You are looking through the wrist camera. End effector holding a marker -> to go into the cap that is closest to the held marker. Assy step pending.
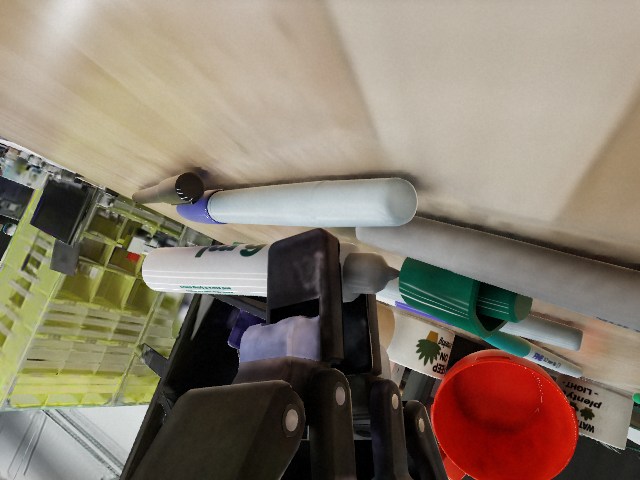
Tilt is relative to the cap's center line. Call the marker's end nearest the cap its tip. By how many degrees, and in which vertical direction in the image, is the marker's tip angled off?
11° up

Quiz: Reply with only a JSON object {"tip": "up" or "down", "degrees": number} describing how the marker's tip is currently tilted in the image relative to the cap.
{"tip": "up", "degrees": 11}

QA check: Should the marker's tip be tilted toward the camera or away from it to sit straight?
The tip should be tilted 16° toward the camera.

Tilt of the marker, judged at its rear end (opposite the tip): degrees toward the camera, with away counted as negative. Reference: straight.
16°
